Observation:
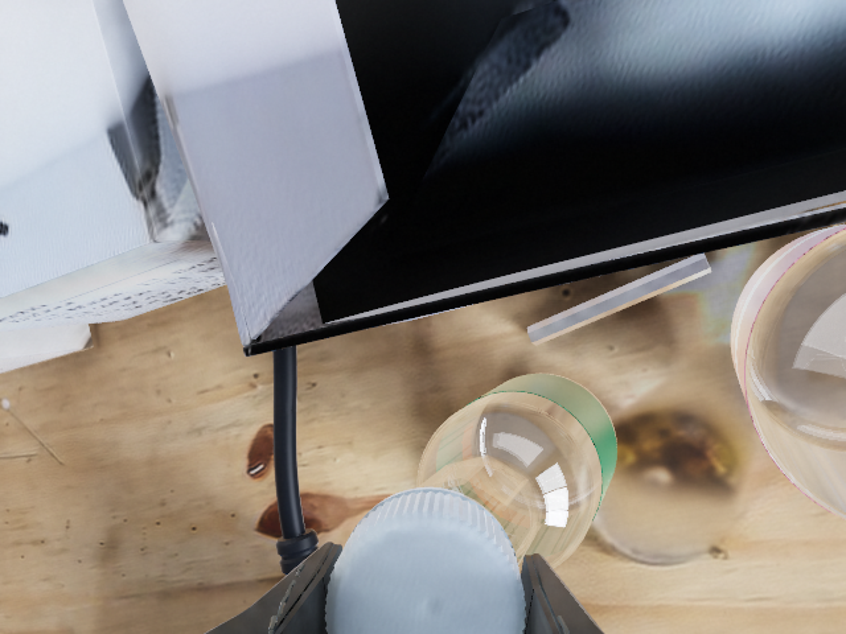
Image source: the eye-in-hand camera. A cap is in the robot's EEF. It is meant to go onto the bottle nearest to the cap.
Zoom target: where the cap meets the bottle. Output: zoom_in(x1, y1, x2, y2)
zoom_in(280, 354, 560, 634)
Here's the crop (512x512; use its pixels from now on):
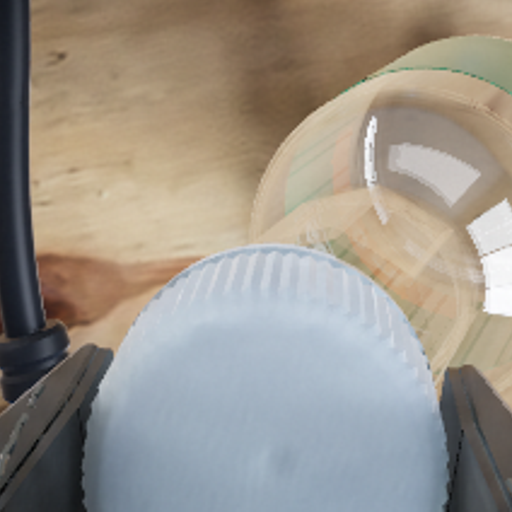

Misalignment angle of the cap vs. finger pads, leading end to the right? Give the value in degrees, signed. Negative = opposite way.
-1

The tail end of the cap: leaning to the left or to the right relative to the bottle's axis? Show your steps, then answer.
Leading end at [272, 404]
20 mm back along its center line: [264, 467]
If it were straight, that would be at [200, 489]
The difference has a component of 61.2 px to the right
At about 11.06 px/mm, that's 61.2 / 11.06 = 5.5 mm
Its tail end leans asin(5.5 / 20) = 16° that way, so its leading end points to the left
=> Right

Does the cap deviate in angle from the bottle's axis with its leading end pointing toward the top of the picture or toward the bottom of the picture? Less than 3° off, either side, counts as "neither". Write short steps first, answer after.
Leading end at [272, 404]
20 mm back along its center line: [264, 467]
If it were straight, that would be at [200, 489]
The difference has a component of 26.9 px toward the top of the picture
At about 11.3 px/mm, that's 26.9 / 11.3 = 2.4 mm
Its tail end leans asin(2.4 / 20) = 7° that way, so its leading end points toward the bottom of the picture
=> Down

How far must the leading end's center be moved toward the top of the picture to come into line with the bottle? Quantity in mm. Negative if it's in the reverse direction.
+0.4

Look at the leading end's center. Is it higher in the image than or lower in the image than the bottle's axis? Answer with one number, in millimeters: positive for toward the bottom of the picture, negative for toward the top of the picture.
+0.4
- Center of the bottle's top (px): [320, 344]
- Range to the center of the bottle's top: 16.9 cm
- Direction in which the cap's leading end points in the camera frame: [0.04, 0.05, 1.00]
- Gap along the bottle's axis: 16.6 mm
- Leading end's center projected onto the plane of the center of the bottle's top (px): [320, 348]
